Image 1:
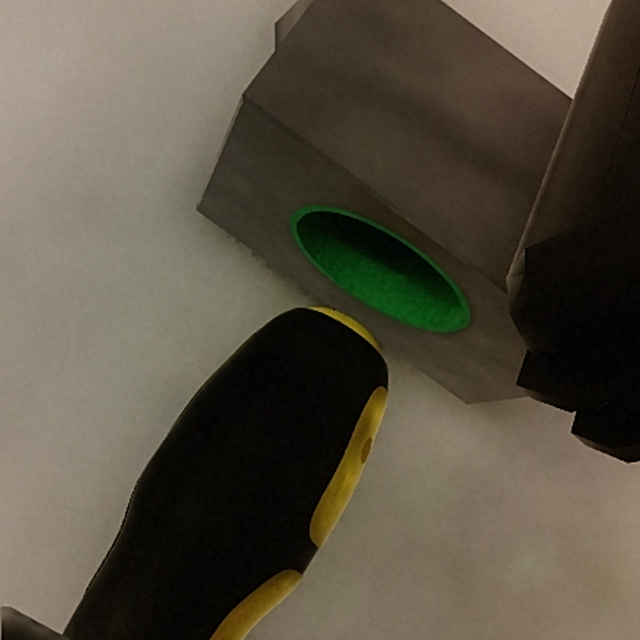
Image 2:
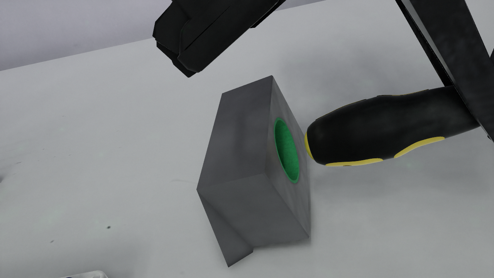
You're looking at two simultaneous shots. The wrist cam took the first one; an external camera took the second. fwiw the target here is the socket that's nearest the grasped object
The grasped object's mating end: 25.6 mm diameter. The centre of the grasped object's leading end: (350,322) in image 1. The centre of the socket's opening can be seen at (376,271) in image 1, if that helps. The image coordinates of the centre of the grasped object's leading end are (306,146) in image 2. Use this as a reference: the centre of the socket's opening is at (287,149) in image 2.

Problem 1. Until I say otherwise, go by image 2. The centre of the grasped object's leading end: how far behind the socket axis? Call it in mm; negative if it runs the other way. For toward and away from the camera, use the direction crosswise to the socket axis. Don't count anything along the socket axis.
3
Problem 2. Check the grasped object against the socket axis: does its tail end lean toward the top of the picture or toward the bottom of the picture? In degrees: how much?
down, 1°
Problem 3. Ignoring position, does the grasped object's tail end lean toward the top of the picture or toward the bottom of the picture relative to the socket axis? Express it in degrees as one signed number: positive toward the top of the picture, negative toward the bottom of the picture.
-1
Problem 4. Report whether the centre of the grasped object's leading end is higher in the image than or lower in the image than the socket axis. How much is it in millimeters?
lower, 1 mm
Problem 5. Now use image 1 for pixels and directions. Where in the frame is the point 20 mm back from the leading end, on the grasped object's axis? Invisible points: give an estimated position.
(276,437)
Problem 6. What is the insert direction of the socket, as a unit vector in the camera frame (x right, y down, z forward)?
[0.54, -0.79, 0.28]
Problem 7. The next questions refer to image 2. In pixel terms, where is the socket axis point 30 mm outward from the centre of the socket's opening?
(355,131)
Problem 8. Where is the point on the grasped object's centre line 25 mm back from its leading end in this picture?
(364,132)
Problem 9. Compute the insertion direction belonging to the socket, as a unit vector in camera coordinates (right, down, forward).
[-0.88, 0.26, 0.39]
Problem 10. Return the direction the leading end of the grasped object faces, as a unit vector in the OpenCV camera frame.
[-0.89, 0.25, 0.39]
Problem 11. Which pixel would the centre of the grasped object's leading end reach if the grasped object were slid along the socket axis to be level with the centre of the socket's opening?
(289,151)
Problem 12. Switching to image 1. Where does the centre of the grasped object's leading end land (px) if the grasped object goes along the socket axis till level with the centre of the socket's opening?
(378,280)
